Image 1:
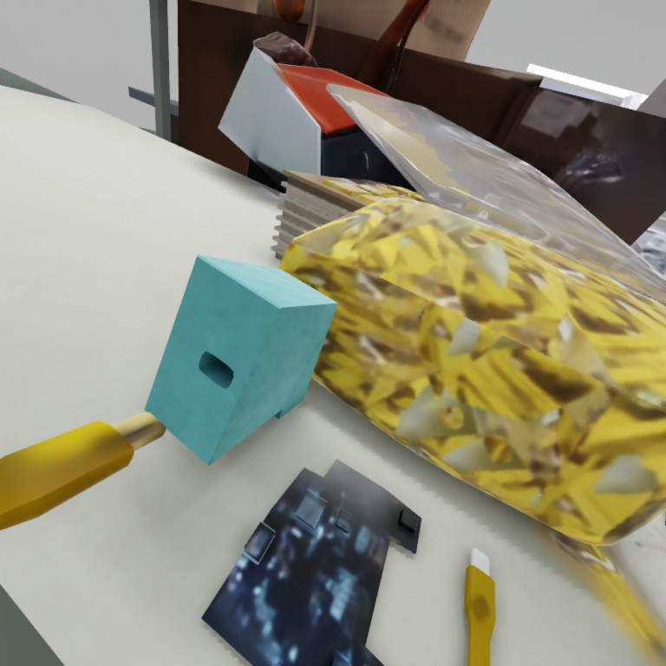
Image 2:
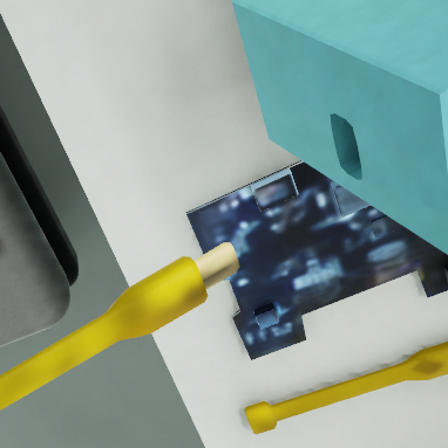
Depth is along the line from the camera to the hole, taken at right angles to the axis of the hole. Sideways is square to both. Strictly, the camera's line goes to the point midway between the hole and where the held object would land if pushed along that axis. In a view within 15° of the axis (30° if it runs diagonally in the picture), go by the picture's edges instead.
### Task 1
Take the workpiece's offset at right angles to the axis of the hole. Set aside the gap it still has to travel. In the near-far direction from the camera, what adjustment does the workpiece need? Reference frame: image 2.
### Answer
Move it nearer the camera.

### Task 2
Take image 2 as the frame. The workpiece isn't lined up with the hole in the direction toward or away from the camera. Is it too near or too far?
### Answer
Too far

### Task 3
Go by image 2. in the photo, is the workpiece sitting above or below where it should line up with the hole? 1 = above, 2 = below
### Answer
2

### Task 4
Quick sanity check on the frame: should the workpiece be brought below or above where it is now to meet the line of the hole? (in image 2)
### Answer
Above

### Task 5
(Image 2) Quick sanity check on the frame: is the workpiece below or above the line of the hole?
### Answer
Below
